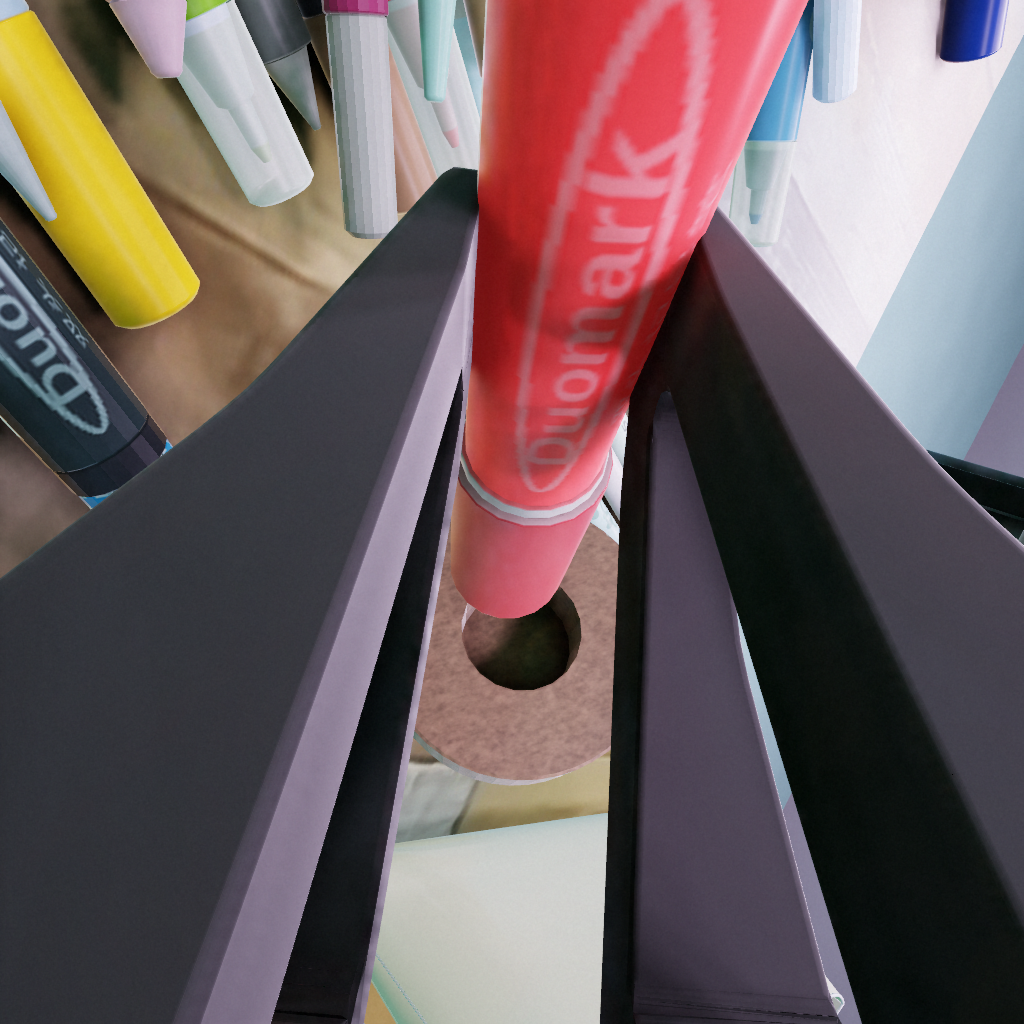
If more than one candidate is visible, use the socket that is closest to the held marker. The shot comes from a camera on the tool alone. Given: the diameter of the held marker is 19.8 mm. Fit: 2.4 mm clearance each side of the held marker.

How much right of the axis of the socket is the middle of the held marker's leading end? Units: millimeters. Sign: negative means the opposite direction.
-6.4

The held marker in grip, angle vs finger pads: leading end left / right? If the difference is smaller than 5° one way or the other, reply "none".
none

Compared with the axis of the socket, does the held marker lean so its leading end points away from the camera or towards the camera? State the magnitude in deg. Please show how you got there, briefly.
If it were straight, the held marker would be seen about 20° from end-on
It's seen about 19° from end-on
Its back end leans 20 - 19 = 1° towards the camera, so its leading end points away from the camera
Final answer: away, 1°

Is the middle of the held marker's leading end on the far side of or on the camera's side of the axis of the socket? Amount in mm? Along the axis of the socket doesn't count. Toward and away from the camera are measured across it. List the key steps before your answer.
Leading end at [506, 565], socket at [521, 629]
Gap along the axis ≈ 24.0 mm
Pushed straight in, it lands at [497, 603]
Its miss has a component of 17.7 px away from the camera
Scale that way ≈ 4.69 px/mm
Offset = 17.7 / 4.69 = 3.8 mm
Final answer: far side, 3.8 mm
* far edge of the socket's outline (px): [538, 574]
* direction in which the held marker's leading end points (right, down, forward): [-0.08, 0.39, 0.92]
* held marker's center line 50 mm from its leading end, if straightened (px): [540, 421]
